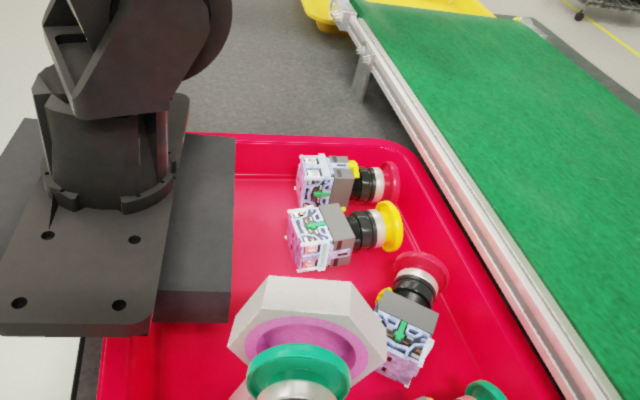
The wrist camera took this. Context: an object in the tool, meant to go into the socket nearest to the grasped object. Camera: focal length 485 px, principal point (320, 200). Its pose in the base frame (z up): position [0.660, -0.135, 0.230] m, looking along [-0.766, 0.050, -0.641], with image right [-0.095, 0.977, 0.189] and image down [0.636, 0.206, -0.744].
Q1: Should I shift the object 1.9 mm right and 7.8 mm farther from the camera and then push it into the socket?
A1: Not yet. Swing the object's rear end 4 degrees left and 2 degrees farther from the camera, pivoting on its leading end. Then make that move, and slide it straight in.

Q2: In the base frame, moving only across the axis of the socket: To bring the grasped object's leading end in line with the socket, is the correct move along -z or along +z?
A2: -z

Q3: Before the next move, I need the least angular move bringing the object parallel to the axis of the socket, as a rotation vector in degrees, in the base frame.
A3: [0, 2, -4]

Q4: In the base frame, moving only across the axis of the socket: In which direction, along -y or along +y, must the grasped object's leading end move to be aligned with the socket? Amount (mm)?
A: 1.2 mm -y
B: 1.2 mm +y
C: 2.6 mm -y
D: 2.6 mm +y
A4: D

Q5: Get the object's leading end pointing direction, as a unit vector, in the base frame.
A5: [-1.00, -0.07, -0.04]

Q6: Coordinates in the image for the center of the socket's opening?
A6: (305, 354)

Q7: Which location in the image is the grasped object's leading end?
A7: (299, 367)

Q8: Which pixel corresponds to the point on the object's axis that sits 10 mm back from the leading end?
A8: (297, 391)

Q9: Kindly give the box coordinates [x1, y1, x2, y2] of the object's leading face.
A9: [253, 339, 345, 392]

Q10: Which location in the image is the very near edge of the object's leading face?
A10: (302, 339)

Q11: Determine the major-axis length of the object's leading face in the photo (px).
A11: 92

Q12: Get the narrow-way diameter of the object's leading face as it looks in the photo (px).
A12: 53

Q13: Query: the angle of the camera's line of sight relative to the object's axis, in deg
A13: 57

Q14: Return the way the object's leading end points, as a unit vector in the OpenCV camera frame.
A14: [0.02, -0.62, 0.79]

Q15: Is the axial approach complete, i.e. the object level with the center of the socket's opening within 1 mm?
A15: No

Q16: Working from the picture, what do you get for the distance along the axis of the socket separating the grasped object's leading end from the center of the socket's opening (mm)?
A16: 10.8

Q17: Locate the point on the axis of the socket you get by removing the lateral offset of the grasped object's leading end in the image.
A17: (302, 379)

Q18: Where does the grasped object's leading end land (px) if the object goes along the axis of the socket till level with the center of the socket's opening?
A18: (302, 343)
